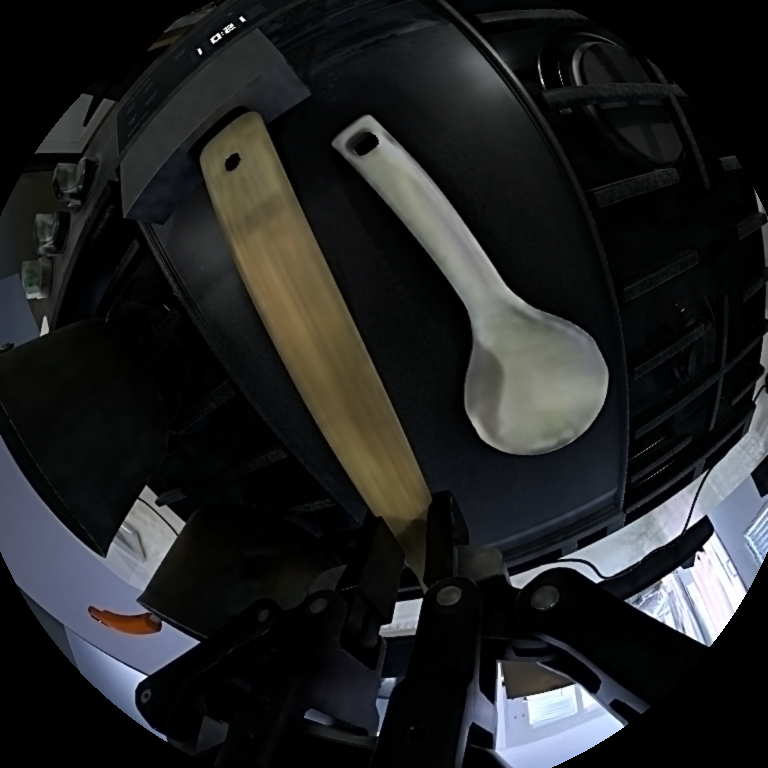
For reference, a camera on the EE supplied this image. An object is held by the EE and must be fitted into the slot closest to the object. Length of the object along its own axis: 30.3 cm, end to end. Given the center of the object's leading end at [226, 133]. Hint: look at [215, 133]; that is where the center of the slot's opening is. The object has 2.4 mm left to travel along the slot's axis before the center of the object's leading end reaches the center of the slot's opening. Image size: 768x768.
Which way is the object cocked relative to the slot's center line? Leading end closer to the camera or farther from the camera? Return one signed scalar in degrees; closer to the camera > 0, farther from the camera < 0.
5
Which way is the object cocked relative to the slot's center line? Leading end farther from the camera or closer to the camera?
Closer
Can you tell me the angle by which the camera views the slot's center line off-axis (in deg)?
37
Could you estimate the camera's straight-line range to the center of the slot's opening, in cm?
11.7 cm
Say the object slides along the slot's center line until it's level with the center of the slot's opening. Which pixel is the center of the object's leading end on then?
[225, 129]
